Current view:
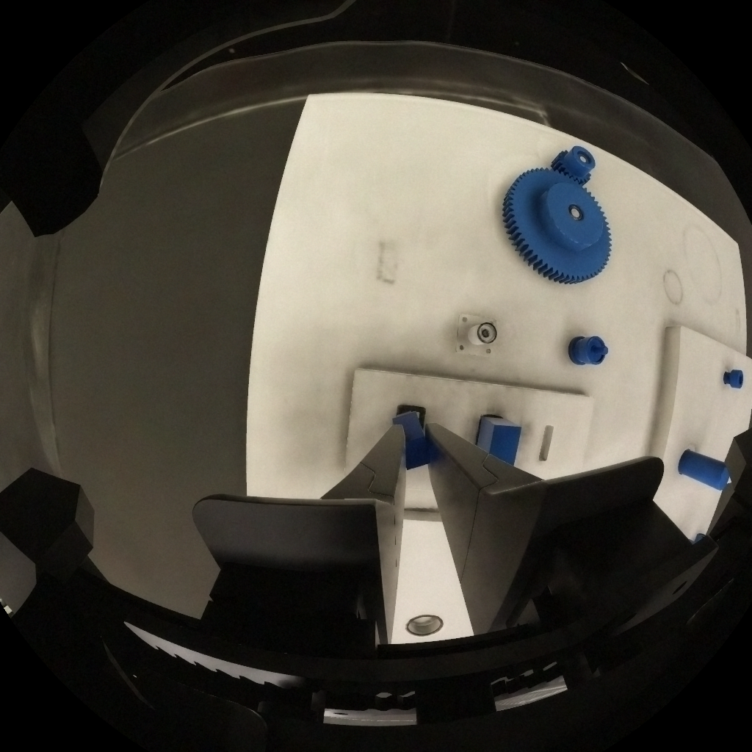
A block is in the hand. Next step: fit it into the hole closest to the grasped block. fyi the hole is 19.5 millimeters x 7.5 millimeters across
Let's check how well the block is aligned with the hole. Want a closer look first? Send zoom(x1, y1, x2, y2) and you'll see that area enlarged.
zoom(370, 390, 470, 490)
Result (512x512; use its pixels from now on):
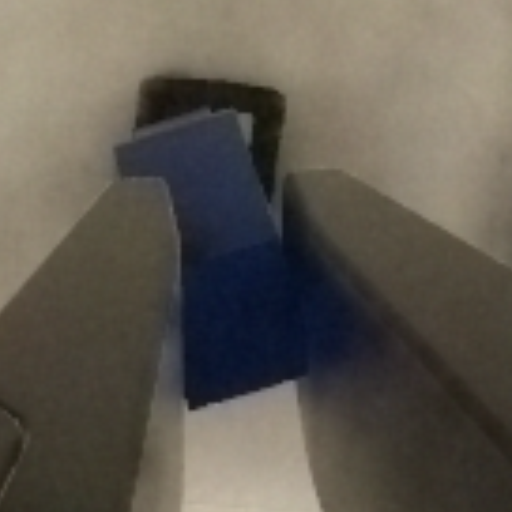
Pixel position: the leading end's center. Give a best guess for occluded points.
(202, 224)
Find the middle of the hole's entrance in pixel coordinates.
(194, 224)
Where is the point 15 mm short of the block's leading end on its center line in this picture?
(218, 276)
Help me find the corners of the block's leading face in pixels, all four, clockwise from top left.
(132, 130), (209, 106), (271, 315), (196, 338)
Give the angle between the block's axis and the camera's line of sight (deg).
15
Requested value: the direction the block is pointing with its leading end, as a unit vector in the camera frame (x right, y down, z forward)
[0.03, -0.06, 1.00]
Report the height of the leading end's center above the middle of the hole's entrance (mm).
0.3
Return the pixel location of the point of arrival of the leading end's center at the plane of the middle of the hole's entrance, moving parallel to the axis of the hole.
(202, 223)
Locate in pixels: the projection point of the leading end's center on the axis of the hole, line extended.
(195, 225)
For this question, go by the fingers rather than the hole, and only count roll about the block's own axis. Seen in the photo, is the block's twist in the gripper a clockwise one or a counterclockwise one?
It's a counterclockwise twist.
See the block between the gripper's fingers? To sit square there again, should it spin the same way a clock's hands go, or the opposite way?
It should spin the same way as a clock's hands, by 14°.
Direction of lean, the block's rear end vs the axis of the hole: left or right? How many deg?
0°
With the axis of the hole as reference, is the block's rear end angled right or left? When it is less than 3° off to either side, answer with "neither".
neither
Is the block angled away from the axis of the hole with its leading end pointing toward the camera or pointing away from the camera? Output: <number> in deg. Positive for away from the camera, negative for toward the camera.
0
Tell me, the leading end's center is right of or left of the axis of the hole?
right
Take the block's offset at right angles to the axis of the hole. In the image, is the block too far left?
No
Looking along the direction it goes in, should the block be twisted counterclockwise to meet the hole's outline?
No.
